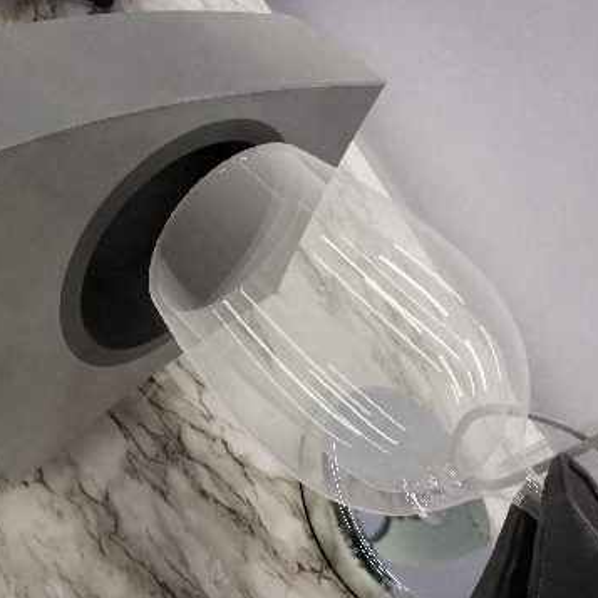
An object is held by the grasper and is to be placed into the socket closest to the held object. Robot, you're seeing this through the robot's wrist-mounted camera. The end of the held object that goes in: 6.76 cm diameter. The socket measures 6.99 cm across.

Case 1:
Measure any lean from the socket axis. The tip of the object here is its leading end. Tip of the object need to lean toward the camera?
Yes
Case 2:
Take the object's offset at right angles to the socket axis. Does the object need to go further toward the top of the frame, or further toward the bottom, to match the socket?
Further toward the bottom
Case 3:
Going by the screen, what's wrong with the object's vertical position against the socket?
It's high
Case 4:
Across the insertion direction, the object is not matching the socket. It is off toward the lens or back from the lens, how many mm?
Back from the lens, 3 mm.
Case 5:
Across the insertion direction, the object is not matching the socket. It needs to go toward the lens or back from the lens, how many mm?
Toward the lens, 3 mm.
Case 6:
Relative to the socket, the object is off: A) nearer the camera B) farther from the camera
B
